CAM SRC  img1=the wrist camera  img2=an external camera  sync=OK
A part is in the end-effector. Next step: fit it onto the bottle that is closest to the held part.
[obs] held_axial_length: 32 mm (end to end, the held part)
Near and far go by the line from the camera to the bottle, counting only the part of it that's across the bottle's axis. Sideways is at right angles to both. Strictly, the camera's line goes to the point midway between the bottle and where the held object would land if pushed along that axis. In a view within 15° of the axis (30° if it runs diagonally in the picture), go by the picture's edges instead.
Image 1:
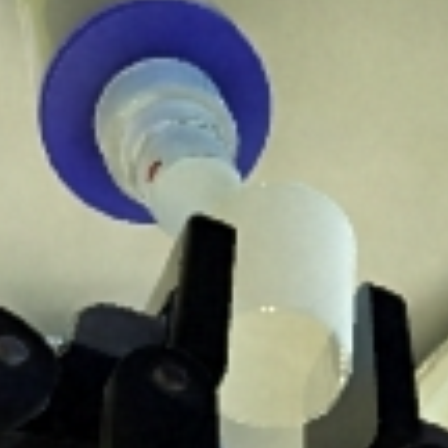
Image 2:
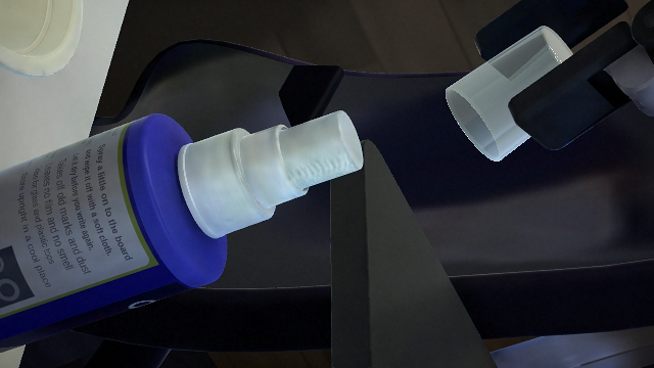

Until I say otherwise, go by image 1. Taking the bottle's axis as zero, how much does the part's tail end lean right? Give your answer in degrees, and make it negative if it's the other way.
-17
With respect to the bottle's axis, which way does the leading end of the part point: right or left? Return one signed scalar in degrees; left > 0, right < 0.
-17
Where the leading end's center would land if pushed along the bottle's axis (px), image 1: (235, 178)
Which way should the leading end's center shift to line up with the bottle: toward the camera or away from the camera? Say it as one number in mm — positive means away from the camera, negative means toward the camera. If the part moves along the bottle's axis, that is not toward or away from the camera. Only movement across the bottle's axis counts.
0.6
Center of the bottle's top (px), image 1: (199, 200)
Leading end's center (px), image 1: (276, 248)
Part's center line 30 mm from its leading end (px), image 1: (272, 364)
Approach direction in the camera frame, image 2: [-0.91, 0.32, 0.27]
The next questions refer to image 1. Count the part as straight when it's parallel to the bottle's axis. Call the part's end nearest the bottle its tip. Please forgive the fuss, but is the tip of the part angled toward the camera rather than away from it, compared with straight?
Yes
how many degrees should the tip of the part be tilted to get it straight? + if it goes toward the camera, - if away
-2°
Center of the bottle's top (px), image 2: (352, 139)
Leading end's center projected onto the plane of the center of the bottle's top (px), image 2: (362, 163)
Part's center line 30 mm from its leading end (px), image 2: (562, 60)
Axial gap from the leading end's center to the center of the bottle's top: 32.7 mm
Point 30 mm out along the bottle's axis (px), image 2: (453, 102)
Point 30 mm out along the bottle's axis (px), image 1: (231, 267)
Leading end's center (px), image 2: (472, 124)
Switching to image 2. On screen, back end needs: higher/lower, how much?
Lower, 16°
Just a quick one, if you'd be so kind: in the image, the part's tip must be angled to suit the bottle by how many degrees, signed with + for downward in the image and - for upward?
-16°
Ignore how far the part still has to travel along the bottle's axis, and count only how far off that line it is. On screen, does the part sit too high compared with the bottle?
No
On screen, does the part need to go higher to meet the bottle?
Yes
